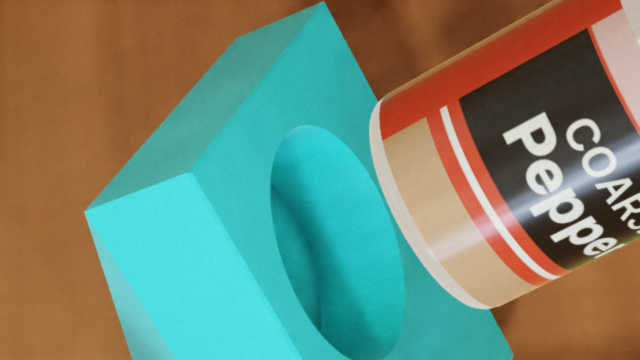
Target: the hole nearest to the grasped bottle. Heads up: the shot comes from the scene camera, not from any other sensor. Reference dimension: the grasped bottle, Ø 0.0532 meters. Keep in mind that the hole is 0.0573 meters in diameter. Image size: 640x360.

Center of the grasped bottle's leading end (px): (428, 207)
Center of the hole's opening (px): (341, 242)
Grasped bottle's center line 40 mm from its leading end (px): (586, 124)
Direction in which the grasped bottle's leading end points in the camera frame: [-0.81, 0.45, 0.37]
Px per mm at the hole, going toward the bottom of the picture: 4.3
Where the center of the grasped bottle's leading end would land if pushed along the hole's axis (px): (335, 238)
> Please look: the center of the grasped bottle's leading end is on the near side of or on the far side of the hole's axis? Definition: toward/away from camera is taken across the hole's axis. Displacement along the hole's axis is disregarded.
Near side
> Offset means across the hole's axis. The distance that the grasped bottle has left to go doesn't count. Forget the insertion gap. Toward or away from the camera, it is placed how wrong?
Too much toward the camera
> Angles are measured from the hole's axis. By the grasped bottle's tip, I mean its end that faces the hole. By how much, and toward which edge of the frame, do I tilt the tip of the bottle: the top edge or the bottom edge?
9° toward the top edge
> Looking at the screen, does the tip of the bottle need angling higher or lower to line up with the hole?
Higher
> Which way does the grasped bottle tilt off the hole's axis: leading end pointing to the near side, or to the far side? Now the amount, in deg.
Near side, 5°
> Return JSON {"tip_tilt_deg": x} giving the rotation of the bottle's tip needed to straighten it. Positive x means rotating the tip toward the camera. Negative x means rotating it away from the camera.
{"tip_tilt_deg": -5}
